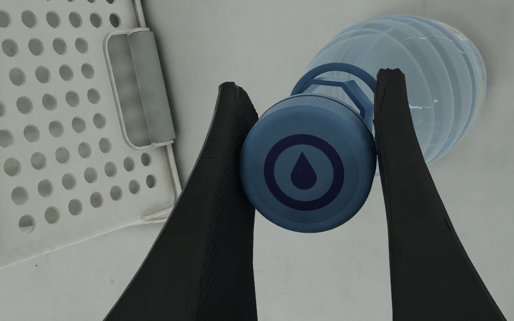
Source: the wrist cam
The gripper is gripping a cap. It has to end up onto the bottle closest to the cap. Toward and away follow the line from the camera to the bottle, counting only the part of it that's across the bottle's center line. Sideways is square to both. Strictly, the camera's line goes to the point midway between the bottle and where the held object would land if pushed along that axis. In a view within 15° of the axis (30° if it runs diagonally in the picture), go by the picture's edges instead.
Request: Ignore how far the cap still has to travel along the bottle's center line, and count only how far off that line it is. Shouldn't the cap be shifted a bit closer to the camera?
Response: No

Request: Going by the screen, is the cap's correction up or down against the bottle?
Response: The correction is up on the screen.

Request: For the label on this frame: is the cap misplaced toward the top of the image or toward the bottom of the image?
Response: Bottom

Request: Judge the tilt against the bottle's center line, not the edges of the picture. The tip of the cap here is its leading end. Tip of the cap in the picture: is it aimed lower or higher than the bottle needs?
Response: higher

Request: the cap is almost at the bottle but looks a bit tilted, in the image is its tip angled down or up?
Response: its tip is angled up.

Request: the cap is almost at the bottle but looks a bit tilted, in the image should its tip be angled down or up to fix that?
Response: its tip should be angled down.

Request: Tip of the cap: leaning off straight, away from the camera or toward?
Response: Away

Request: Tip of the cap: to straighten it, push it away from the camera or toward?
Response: Toward

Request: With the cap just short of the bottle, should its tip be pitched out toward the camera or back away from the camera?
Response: Out toward the camera
